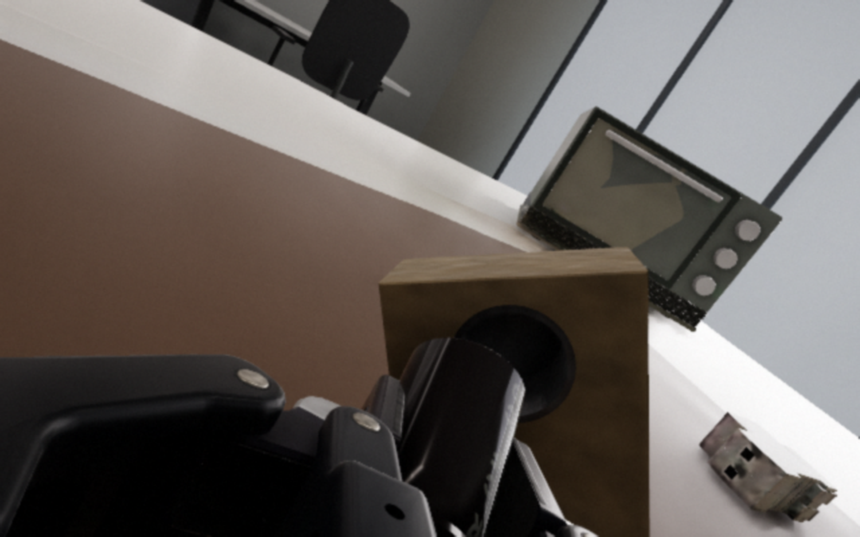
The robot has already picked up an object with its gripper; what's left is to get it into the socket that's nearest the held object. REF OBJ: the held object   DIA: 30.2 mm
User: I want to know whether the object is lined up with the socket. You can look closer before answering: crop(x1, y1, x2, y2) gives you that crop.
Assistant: crop(310, 170, 660, 520)
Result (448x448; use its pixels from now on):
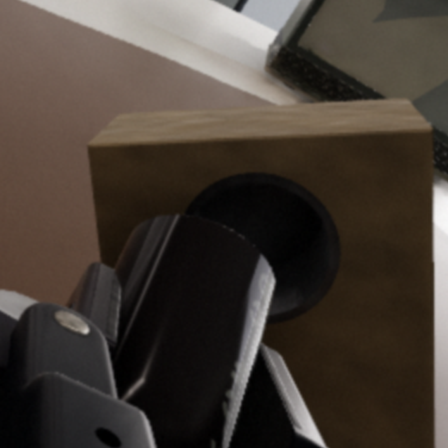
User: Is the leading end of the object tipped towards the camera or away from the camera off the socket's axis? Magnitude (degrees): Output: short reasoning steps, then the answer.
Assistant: If it were straight, the object would be seen about 25° from end-on
It's seen about 54° from end-on
Its back end leans 54 - 25 = 29° away from the camera, so its leading end points towards the camera
Final answer: Towards, 29°
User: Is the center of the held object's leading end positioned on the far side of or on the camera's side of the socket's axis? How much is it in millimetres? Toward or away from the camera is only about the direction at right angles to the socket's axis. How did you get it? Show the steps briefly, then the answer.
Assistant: Leading end at [200, 264], socket at [256, 250]
Gap along the axis ≈ 15.0 mm
Pushed straight in, it lands at [208, 235]
Its miss has a component of 4.5 px towards the camera
Scale that way ≈ 4.26 px/mm
Offset = 4.5 / 4.26 = 1.1 mm
Final answer: Camera's side, 1.1 mm
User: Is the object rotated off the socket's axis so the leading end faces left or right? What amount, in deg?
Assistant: Right, 7°
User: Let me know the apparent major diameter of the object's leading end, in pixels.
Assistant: 154 px
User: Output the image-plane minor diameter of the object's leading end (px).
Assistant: 90 px
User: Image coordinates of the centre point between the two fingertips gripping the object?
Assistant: [159, 353]
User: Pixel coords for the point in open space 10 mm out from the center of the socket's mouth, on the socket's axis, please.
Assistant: [254, 270]
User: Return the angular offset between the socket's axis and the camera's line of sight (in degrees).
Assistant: 23°
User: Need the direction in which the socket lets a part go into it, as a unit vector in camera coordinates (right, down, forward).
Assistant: [0.18, -0.23, 0.96]
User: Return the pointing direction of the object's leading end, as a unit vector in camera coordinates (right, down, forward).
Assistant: [0.34, -0.63, 0.70]
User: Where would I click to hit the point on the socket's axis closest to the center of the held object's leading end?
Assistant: [253, 281]
